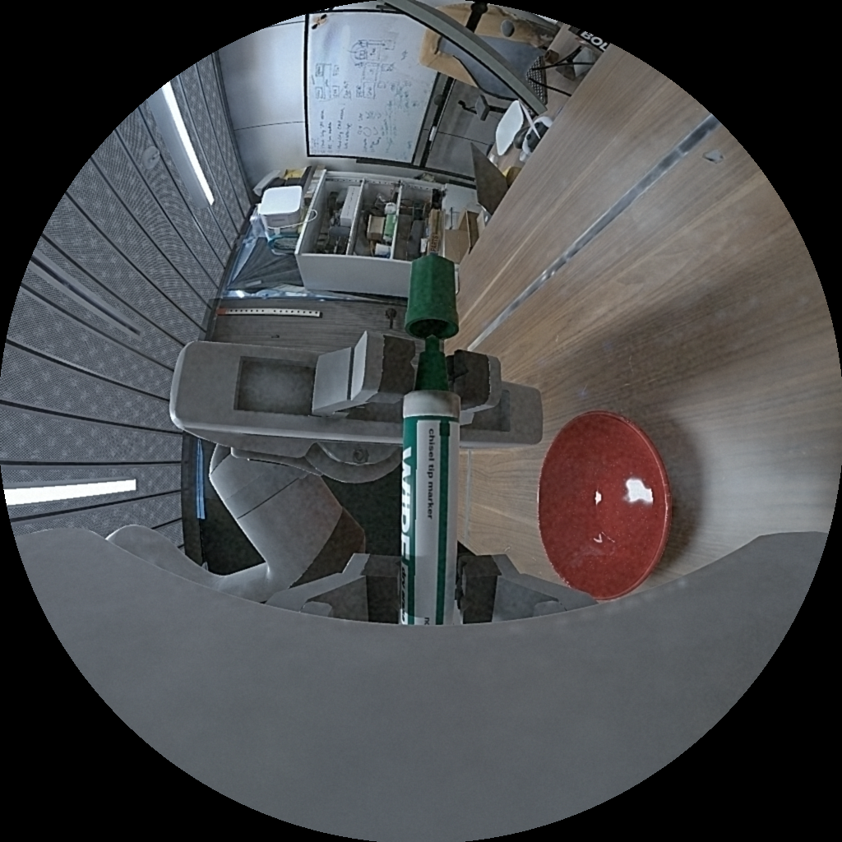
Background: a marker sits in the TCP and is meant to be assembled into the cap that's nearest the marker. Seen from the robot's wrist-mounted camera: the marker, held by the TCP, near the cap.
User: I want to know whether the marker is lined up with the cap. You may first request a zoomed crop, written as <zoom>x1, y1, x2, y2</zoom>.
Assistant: <zoom>350, 270, 510, 430</zoom>
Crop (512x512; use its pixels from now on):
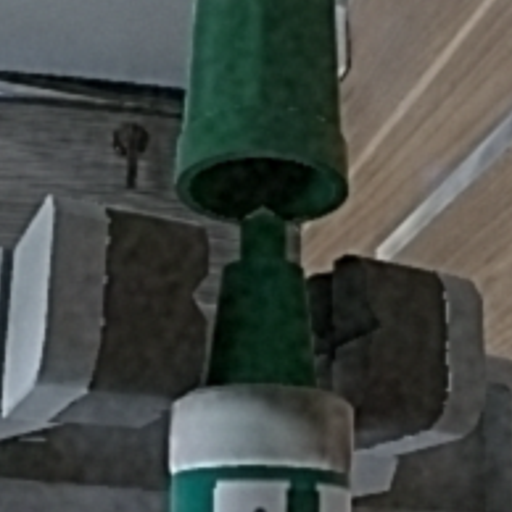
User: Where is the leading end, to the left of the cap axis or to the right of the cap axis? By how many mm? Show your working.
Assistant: Leading end at (263, 206), cap at (261, 191)
Gap along the axis ≈ 2.8 mm
Pushed straight in, it lands at (263, 181)
Its miss has a component of 1.9 px to the right
Scale that way ≈ 9.98 px/mm
Offset = 1.9 / 9.98 = 0.2 mm
So: right, 0.2 mm
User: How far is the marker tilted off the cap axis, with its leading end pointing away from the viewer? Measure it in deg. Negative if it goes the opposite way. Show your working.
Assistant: If it were straight, the marker would be seen about 64° from end-on
It's seen about 66° from end-on
Its rear end leans 66 - 64 = 2° away from the viewer, so its leading end points toward the viewer
So: -2
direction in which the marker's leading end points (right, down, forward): [0.02, -0.99, 0.12]
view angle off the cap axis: 63 degrees
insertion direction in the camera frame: [0.03, -0.99, 0.15]
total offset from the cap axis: 2.3 mm
